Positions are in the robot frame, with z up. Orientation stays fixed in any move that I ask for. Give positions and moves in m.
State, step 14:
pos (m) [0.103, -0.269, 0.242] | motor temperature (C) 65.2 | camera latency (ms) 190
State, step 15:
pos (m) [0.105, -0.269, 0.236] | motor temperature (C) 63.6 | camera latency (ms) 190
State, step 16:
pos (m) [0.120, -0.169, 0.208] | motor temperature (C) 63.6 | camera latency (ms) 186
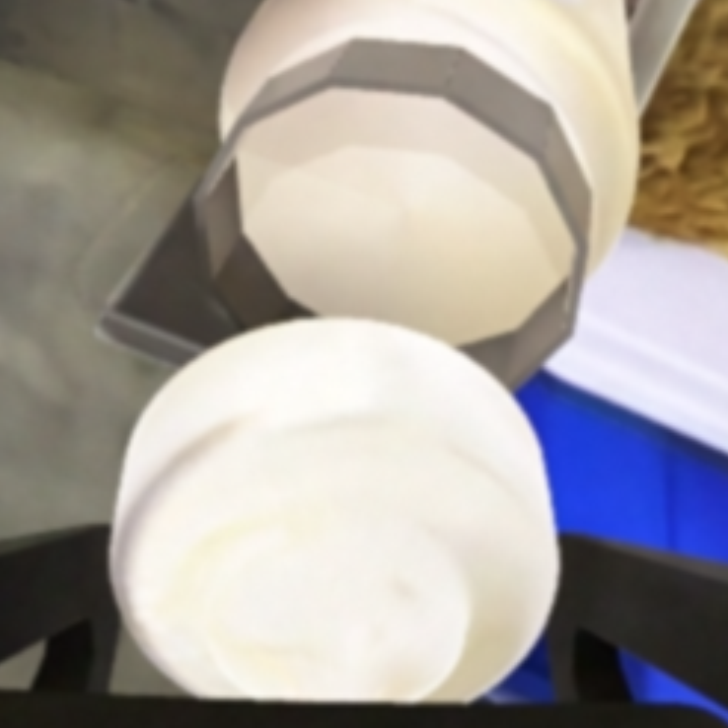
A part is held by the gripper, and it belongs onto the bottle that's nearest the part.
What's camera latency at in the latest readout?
186 ms
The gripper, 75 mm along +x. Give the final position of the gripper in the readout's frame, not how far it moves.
[0.195, -0.169, 0.208]
